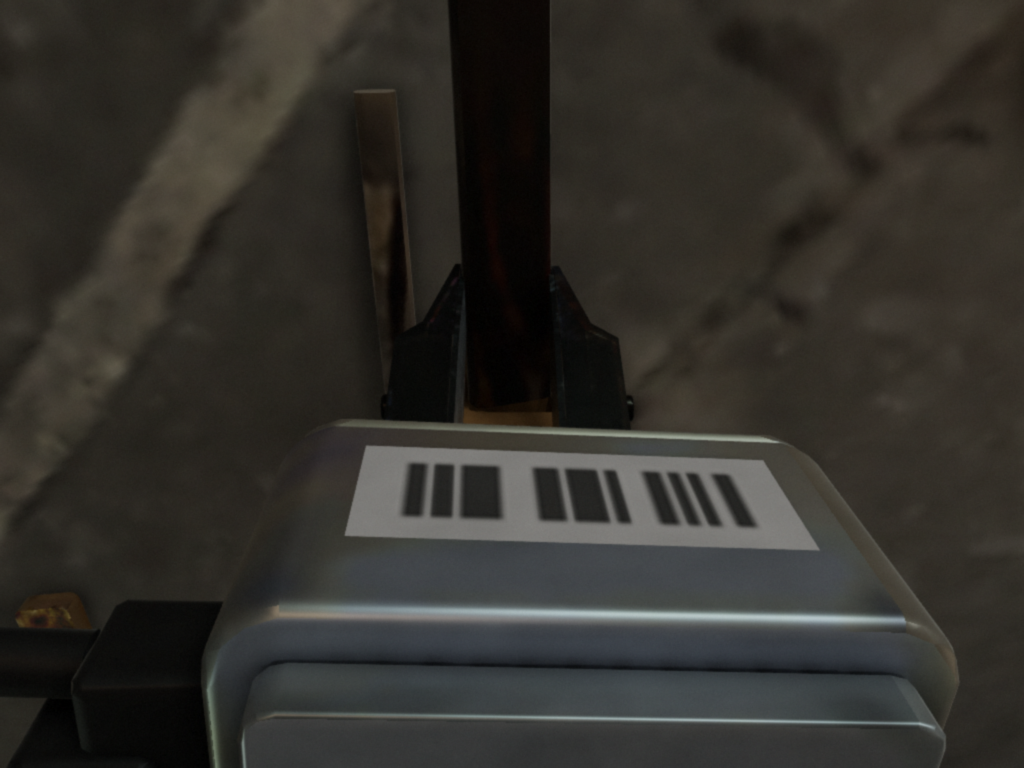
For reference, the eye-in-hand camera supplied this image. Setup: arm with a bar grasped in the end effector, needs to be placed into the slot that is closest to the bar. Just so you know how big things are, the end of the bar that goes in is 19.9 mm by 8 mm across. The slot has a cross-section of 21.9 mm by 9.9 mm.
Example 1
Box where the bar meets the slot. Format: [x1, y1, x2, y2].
[330, 50, 780, 500]
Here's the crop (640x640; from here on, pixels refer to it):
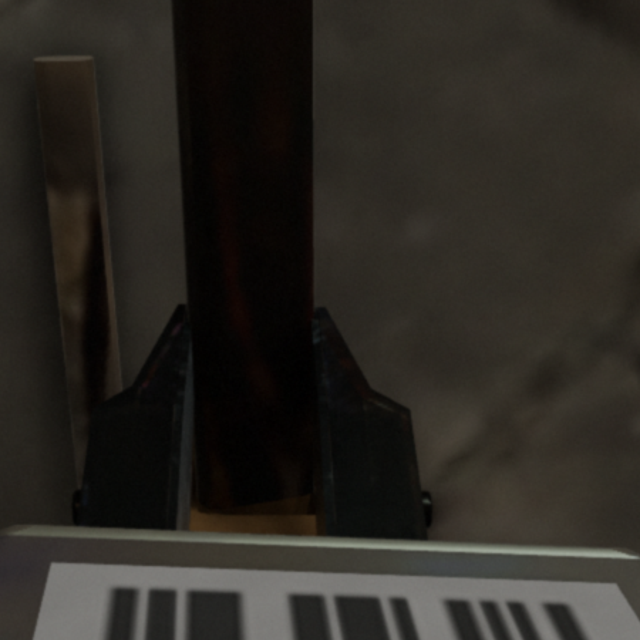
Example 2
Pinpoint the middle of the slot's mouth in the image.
(263, 501)
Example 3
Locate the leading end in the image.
(256, 492)
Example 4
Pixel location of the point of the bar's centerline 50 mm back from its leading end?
(249, 196)
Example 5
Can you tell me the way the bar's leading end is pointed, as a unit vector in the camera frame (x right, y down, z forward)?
[0.02, 0.88, 0.47]
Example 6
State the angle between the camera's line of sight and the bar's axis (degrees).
61 deg
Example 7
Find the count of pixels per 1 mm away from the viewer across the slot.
2.7
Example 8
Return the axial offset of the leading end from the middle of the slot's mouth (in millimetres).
3 mm
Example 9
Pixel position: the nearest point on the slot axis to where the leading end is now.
(265, 487)
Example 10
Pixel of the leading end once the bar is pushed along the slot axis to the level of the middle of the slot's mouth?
(253, 506)
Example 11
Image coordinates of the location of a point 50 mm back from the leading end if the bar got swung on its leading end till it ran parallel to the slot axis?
(306, 197)
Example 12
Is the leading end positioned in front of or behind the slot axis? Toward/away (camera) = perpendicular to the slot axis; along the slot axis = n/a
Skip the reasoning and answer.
In front
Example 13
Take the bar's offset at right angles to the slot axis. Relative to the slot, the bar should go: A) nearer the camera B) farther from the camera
B
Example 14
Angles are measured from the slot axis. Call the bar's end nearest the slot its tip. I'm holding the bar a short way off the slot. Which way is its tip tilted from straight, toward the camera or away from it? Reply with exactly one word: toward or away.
away
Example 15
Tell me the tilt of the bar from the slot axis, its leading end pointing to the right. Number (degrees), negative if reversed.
10
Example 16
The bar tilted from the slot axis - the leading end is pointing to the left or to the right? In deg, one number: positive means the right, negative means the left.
10
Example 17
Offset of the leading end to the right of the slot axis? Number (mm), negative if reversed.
-1
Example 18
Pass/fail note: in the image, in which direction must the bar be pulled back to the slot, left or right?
Right
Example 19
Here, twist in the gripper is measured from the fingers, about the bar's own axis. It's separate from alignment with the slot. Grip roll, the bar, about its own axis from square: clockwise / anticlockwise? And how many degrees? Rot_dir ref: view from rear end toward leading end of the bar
Anticlockwise, 17 deg
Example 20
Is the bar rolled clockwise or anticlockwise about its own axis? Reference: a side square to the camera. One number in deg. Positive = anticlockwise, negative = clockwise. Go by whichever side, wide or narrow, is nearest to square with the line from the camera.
16
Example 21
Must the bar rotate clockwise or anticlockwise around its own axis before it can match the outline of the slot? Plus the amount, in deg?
Clockwise, 1 deg
